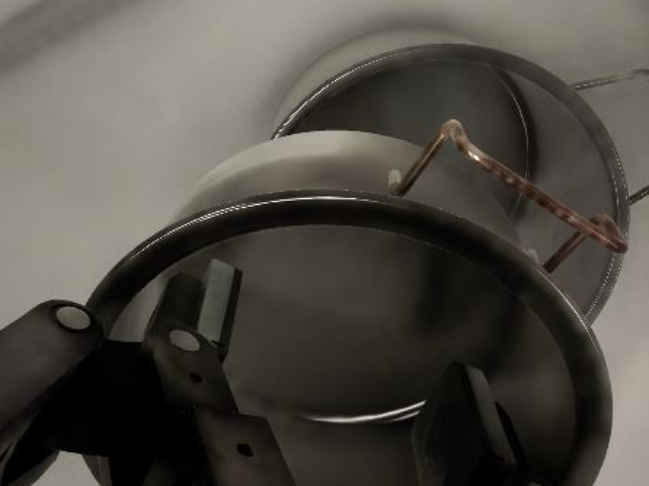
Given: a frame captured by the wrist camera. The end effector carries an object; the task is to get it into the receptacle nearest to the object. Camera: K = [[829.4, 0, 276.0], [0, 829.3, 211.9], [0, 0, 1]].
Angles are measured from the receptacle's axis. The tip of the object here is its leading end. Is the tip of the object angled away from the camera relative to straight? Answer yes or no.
no
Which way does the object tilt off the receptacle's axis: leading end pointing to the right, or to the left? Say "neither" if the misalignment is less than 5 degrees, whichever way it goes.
Right
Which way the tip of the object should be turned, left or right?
It should be turned to the left.
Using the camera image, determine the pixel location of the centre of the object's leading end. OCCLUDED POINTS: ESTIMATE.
(338,291)
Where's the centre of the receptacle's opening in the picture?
(434,240)
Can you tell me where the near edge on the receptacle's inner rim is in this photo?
(386,68)
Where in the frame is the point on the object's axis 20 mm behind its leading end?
(334,345)
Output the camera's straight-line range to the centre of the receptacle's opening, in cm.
21.0 cm
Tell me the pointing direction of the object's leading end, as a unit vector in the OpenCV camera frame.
[0.11, -0.50, 0.86]
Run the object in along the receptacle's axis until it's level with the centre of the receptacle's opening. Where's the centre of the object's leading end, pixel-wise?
(335,265)
